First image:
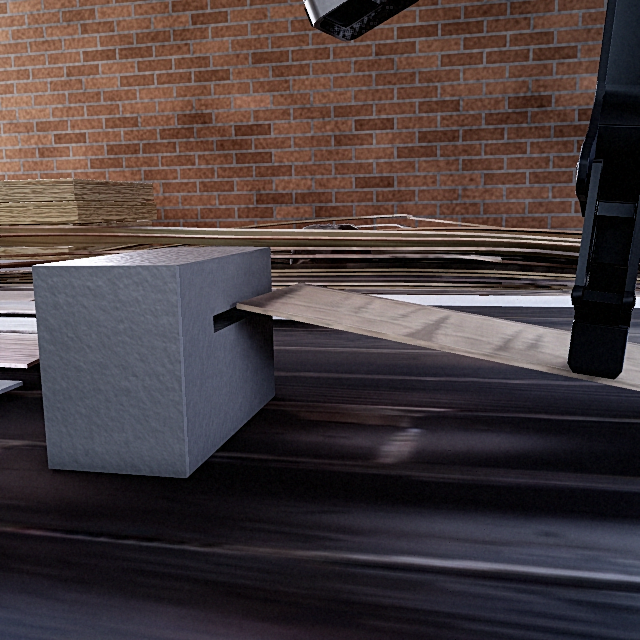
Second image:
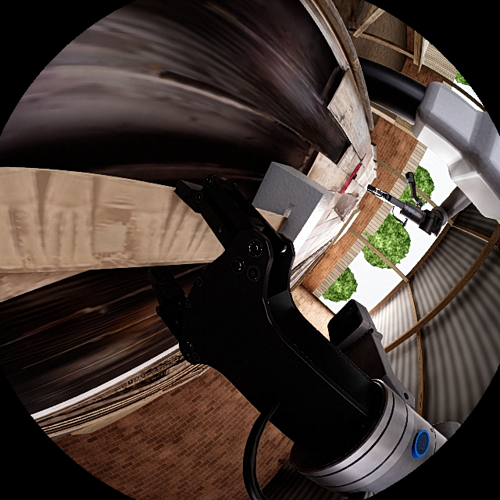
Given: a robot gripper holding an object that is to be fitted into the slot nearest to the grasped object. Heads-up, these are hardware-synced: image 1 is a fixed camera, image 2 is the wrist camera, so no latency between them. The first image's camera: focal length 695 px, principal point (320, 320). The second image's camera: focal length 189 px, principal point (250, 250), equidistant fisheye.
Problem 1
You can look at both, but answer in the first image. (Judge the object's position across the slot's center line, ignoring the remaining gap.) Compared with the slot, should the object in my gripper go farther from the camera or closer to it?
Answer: It should go closer to the camera.
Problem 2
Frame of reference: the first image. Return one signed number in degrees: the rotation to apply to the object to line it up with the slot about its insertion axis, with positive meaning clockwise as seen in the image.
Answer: 3
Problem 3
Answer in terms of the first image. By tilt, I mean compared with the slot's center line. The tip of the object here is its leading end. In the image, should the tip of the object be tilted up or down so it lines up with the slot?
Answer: down
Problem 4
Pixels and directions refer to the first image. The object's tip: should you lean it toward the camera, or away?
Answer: toward
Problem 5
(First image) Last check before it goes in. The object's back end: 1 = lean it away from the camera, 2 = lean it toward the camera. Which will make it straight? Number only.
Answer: 1
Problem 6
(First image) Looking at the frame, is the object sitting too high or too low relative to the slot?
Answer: Too high
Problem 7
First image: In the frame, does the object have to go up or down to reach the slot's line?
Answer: It has to go down in the frame.
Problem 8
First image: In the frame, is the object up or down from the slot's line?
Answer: It's up from the line in the frame.
